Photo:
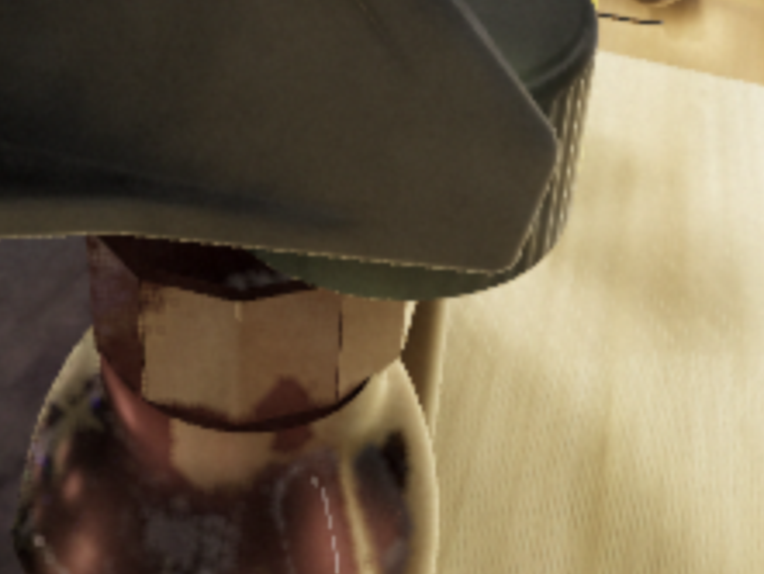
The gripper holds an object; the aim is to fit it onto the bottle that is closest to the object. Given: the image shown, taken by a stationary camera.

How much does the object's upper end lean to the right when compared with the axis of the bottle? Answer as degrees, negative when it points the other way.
-1.0
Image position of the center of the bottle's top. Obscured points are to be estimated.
[262, 165]
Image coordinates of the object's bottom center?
[392, 148]
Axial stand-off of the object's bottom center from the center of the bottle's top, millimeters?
3 mm
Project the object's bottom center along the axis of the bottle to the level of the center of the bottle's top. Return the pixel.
[389, 174]
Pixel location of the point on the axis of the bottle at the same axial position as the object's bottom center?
[263, 139]
